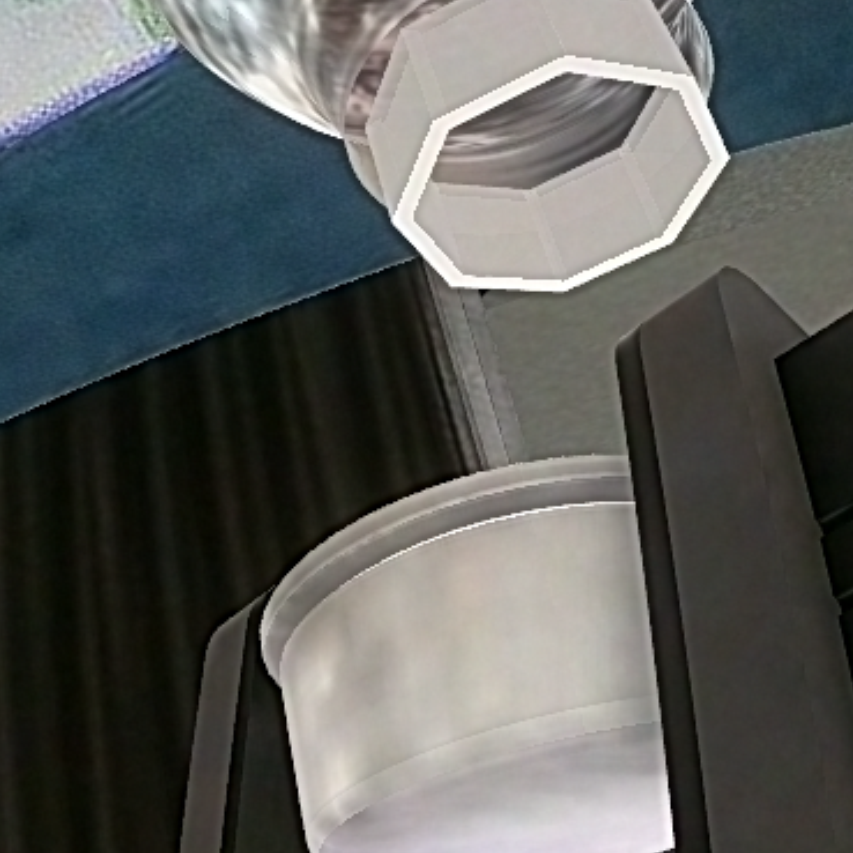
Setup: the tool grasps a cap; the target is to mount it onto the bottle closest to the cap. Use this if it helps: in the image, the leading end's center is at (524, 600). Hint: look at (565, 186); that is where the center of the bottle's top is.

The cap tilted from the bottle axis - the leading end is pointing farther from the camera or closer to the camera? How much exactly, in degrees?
2° farther
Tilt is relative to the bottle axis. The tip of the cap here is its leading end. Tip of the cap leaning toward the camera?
No
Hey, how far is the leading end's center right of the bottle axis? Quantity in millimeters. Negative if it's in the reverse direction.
-11.3
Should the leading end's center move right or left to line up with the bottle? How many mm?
11.3 mm right
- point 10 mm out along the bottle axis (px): (605, 286)
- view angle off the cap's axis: 65°
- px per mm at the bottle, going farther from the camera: 8.8
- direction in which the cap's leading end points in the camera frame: [-0.19, -0.91, 0.36]
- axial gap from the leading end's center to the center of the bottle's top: 31.6 mm
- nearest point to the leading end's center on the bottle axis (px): (707, 559)
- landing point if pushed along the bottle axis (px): (410, 214)
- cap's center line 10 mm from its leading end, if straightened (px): (569, 758)
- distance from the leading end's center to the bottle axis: 11.6 mm
